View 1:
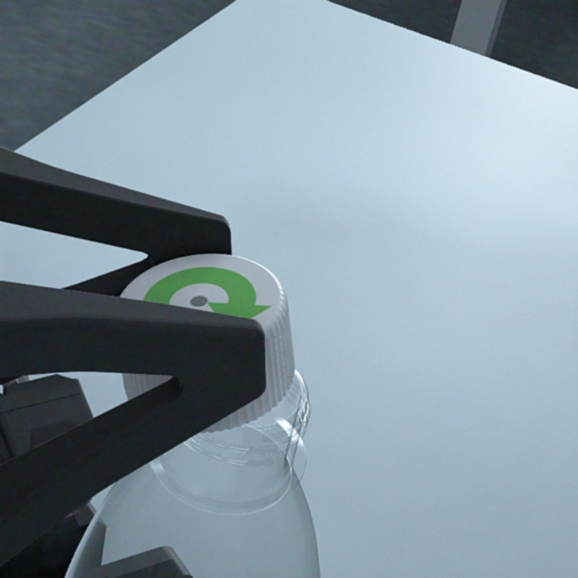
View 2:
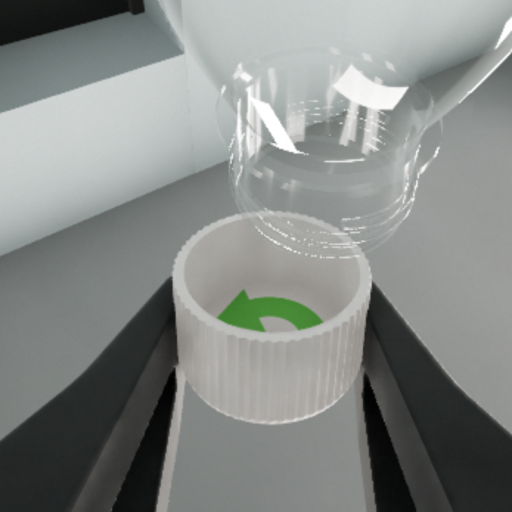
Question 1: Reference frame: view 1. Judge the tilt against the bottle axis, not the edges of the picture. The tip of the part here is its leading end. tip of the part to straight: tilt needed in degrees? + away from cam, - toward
-4°

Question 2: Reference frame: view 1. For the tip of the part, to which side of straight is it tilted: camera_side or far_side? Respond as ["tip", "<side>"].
["tip", "far_side"]

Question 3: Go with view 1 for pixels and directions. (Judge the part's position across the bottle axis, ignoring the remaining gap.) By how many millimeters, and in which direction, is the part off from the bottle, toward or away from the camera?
9.6 mm toward the camera

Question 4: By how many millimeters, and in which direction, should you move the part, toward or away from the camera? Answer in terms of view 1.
9.6 mm away from the camera

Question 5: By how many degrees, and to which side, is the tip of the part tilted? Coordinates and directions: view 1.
15° to the right

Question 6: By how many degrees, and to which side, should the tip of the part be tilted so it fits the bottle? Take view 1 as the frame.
15° to the left

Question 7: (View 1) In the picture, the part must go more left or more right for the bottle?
More right

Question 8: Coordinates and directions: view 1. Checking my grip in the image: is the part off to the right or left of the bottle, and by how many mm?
Left, 5.9 mm

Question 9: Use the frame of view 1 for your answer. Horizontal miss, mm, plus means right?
-5.9 mm
